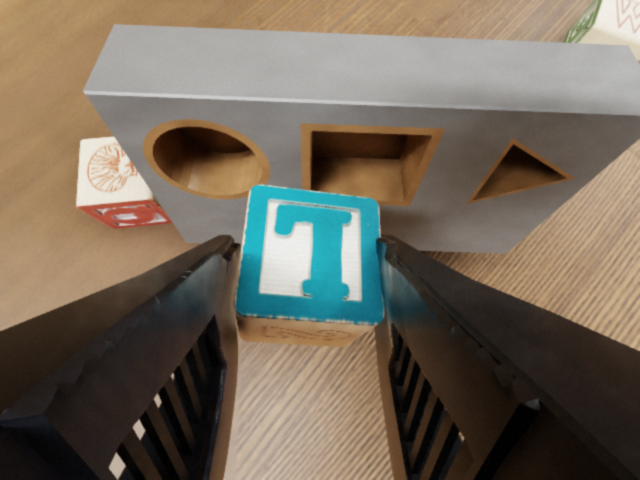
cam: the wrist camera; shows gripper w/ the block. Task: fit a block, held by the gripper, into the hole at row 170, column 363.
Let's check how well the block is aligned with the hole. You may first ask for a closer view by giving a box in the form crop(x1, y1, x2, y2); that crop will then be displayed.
crop(170, 20, 550, 400)
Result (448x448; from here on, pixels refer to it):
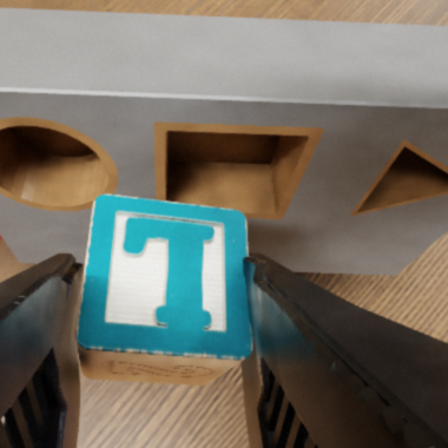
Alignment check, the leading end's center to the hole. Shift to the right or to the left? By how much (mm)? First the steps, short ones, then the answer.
Leading end at [162, 235], hole at [228, 177]
Gap along the axis ≈ 19.1 mm
Pushed straight in, it lands at [165, 169]
Its miss has a component of 63.0 px to the left
Scale that way ≈ 3.98 px/mm
Offset = 63.0 / 3.98 = 15.8 mm
Answer: 15.8 mm right
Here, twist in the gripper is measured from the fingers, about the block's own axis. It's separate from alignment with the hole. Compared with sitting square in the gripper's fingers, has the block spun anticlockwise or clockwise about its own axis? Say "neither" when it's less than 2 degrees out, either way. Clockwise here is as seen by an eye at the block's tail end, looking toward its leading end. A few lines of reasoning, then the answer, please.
Across its leading end, its midline runs from [96, 228] to [225, 242]
Square in the fingers, that would run from [96, 233] to [227, 238]
So it's rolled about 9° clockwise
Answer: Clockwise
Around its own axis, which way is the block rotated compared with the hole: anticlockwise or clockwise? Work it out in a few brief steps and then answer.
Across its leading end, its midline runs from [96, 228] to [225, 242]
Matched to the hole, that would run from [96, 233] to [227, 238]
So it's rolled about 8° clockwise
Answer: Clockwise
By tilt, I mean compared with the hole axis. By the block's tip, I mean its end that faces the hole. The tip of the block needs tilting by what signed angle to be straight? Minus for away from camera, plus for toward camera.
-2°
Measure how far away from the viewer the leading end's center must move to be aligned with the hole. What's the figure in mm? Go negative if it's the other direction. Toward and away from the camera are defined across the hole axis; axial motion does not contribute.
3.4
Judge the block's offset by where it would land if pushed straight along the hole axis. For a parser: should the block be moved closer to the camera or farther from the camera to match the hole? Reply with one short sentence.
It should be moved farther from the camera.
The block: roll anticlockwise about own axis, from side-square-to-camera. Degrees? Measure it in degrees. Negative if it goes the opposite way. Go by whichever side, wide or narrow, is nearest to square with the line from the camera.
-7
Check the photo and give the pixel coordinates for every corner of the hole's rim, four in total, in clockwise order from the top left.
[165, 130], [309, 136], [276, 214], [165, 210]
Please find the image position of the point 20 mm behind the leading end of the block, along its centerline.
[157, 320]
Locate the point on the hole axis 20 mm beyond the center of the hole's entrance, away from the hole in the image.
[230, 246]
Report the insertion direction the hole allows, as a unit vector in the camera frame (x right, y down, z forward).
[0.02, -0.89, 0.46]
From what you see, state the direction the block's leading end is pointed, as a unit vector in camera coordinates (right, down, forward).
[0.03, -0.90, 0.43]
